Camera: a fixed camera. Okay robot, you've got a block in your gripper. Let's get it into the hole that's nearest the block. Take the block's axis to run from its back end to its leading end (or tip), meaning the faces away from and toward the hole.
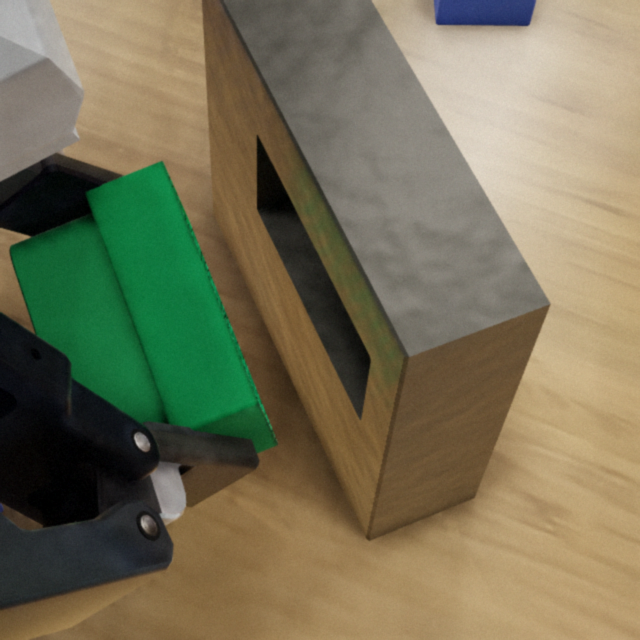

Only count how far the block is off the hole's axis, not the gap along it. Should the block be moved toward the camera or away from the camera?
away from the camera
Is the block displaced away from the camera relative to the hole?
No
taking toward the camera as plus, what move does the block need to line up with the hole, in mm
-2 mm
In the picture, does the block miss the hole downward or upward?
It misses upward in the picture.
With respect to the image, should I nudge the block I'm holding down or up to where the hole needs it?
down
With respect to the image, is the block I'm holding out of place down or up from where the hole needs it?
up
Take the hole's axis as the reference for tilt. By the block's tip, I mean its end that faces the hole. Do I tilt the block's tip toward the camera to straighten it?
No.
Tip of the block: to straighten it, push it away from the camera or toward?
Away
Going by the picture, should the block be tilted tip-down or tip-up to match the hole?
tip-down
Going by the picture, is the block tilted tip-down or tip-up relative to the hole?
tip-up
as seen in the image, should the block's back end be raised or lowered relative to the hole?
it should be raised.
